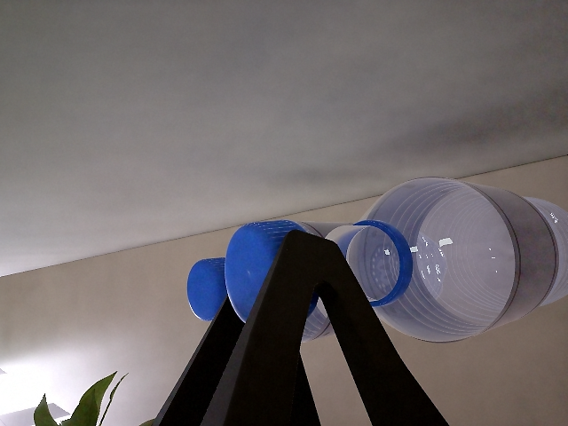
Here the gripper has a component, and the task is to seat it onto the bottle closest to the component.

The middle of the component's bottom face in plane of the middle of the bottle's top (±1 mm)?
No
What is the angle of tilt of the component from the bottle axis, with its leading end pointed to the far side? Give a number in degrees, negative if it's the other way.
-8
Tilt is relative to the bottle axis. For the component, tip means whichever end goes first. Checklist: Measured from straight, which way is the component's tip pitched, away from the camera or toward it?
The tip is pitched 8° toward the camera.
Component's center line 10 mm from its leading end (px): [257, 274]
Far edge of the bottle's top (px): [317, 267]
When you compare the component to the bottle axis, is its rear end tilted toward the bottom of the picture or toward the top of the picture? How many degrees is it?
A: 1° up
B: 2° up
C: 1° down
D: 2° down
D
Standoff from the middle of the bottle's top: 25.1 mm
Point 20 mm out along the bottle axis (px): [304, 268]
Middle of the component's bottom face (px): [287, 271]
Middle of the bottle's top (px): [347, 264]
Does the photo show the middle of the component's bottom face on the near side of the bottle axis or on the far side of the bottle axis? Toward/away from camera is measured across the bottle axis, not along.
Far side
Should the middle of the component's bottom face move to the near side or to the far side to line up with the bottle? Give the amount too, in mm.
1.7 mm to the near side
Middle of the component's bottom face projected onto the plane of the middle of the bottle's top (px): [343, 266]
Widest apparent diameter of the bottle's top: 80 px
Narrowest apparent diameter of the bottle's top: 62 px
